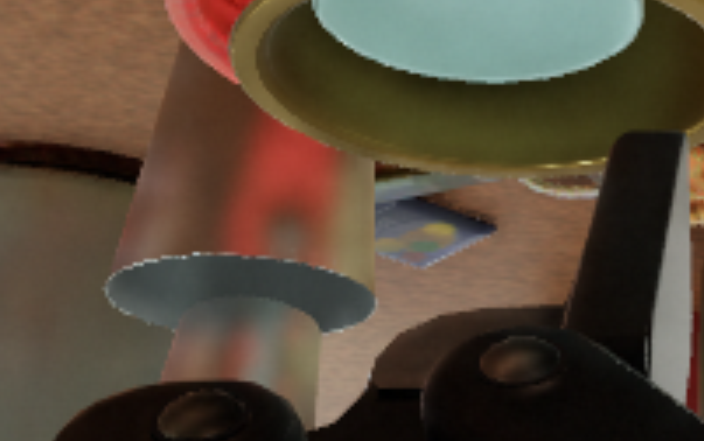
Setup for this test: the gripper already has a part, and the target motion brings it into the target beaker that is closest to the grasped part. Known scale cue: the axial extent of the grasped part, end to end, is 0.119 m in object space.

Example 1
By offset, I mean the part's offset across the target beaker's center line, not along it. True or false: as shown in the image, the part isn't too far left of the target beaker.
True
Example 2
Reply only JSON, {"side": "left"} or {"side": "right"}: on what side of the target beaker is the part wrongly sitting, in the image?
{"side": "right"}
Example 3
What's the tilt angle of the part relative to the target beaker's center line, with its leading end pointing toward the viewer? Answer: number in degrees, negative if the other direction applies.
-7.2
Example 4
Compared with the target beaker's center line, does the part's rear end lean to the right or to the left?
left
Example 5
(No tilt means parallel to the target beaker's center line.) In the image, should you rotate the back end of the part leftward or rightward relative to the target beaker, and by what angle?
Rightward, 2.9°
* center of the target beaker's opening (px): (242, 299)
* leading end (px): (252, 323)
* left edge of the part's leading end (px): (184, 315)
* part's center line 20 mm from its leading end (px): (243, 367)
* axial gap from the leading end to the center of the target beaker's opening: 10 mm
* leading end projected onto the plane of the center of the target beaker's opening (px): (255, 299)
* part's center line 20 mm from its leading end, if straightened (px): (245, 370)
